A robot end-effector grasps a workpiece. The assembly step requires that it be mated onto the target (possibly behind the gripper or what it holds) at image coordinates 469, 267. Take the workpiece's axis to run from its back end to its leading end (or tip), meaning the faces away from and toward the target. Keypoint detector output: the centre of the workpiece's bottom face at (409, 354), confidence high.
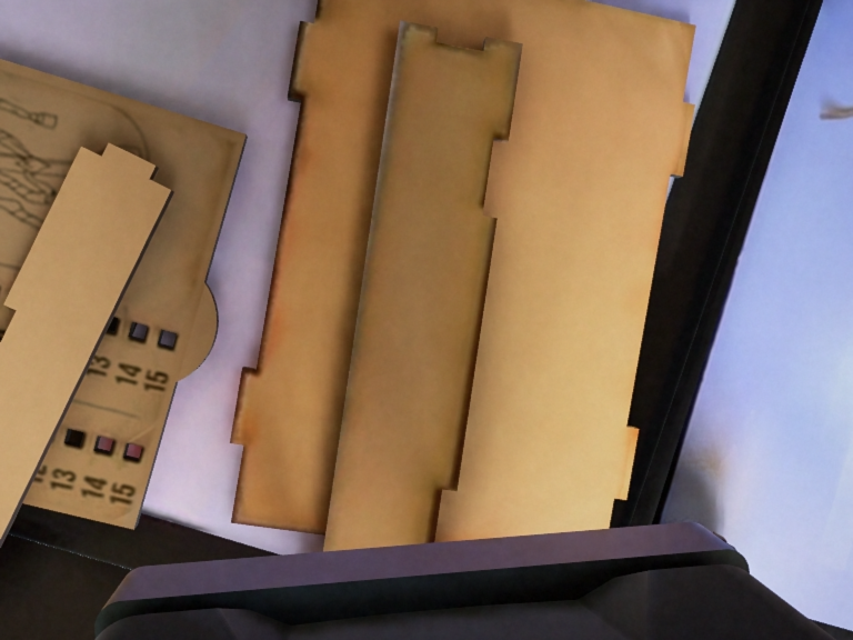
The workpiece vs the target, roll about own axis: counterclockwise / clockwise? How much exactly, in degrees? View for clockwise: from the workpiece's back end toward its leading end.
Counterclockwise, 1 deg

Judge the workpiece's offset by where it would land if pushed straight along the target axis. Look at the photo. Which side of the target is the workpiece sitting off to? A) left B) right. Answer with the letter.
A

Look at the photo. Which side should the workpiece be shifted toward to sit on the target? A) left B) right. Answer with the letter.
B

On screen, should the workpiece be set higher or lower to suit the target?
higher

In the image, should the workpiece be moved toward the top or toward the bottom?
Top

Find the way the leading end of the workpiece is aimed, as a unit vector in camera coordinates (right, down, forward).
[-0.09, -0.02, 1.00]

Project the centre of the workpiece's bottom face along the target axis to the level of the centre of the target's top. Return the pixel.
(408, 353)
